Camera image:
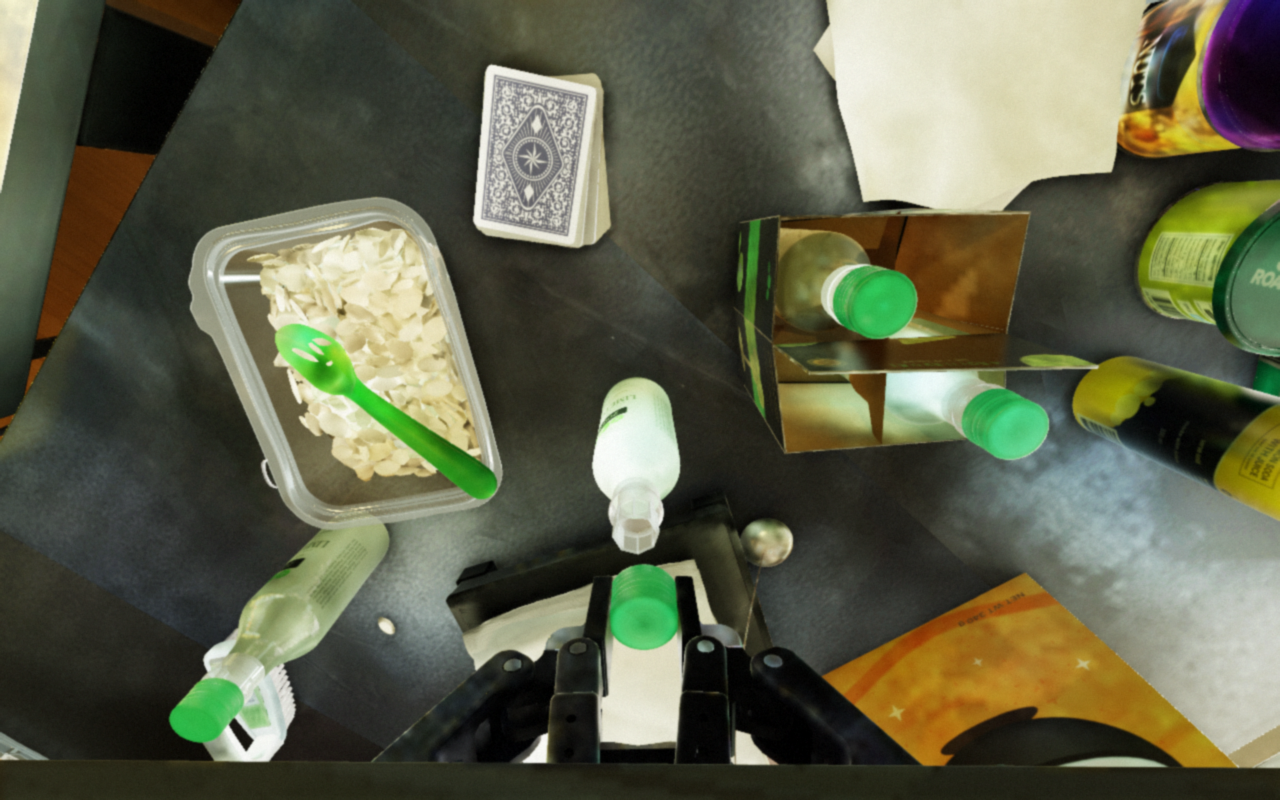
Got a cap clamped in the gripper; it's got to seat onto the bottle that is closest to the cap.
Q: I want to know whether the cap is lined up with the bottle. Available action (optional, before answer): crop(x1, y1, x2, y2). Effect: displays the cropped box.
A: crop(570, 470, 750, 650)
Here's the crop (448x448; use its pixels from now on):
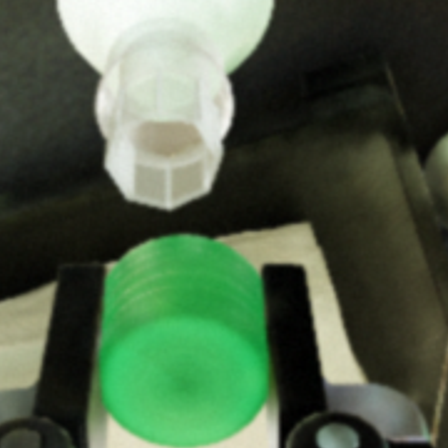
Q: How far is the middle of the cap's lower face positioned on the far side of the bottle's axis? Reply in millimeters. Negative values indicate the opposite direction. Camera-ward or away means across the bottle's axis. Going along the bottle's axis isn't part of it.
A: 5.5
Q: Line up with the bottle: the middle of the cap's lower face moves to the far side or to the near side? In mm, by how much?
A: 5.5 mm to the near side
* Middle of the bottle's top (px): (163, 160)
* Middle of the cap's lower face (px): (183, 298)
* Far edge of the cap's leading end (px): (183, 364)
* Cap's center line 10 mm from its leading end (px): (183, 343)
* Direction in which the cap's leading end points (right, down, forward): [0.01, -0.33, 0.95]
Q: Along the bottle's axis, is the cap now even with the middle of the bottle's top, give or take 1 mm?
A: No
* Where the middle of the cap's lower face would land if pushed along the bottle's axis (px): (182, 187)
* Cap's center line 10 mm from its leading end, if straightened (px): (184, 343)
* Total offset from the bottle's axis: 6.4 mm
